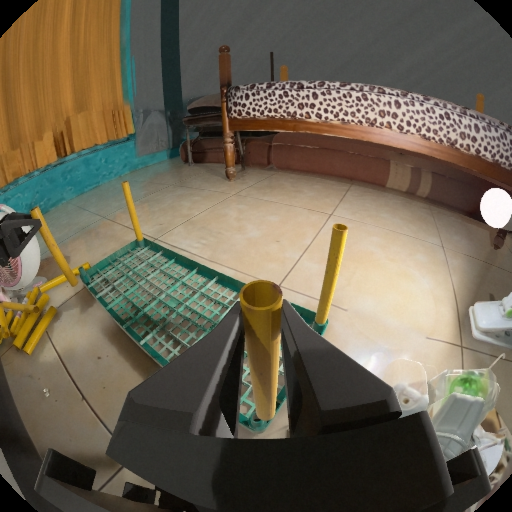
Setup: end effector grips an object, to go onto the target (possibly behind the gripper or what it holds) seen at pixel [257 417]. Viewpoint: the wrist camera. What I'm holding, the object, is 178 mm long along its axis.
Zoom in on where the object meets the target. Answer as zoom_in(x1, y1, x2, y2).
zoom_in(200, 360, 300, 460)
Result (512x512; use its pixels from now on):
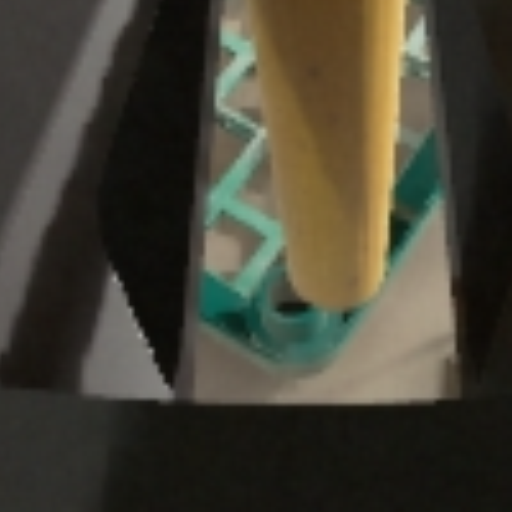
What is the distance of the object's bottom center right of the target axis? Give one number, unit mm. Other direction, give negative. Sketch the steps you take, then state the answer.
Bottom at [336, 268], target at [291, 292]
Gap along the axis ≈ 33.7 mm
Pushed straight on, it lands at [335, 306]
Its miss has a component of 43.4 px right
Scale that way ≈ 4.38 px/mm
Offset = 43.4 / 4.38 = 9.9 mm
Answer: 9.9
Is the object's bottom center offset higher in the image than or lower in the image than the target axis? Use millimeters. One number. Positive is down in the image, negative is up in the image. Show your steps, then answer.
Bottom at [336, 268], target at [291, 292]
Gap along the axis ≈ 33.7 mm
Pushed straight on, it lands at [335, 306]
Its miss has a component of 14.4 px down in the image
Scale that way ≈ 3.89 px/mm
Offset = 14.4 / 3.89 = 3.7 mm
Answer: 3.7
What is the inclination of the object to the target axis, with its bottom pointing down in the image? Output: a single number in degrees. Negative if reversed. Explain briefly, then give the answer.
Bottom at [336, 268]
50 mm back along its center line: [333, 188]
If it were straight, that would be at [338, 190]
The difference has a component of 2.1 px up in the image
At about 5.2 px/mm, that's 2.1 / 5.2 = 0.4 mm
Its back end leans asin(0.4 / 50) = 0° that way
Answer: 0
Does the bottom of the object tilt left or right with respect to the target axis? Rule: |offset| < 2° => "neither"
neither
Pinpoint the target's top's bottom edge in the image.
[291, 323]
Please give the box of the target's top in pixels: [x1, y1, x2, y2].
[258, 263, 325, 323]
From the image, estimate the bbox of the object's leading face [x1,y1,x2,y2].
[288, 226, 384, 311]
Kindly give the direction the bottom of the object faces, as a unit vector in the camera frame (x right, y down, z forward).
[0.04, 0.82, 0.57]
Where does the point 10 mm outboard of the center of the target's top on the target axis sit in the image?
[290, 282]
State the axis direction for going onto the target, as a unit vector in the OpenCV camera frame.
[0.03, 0.82, 0.57]
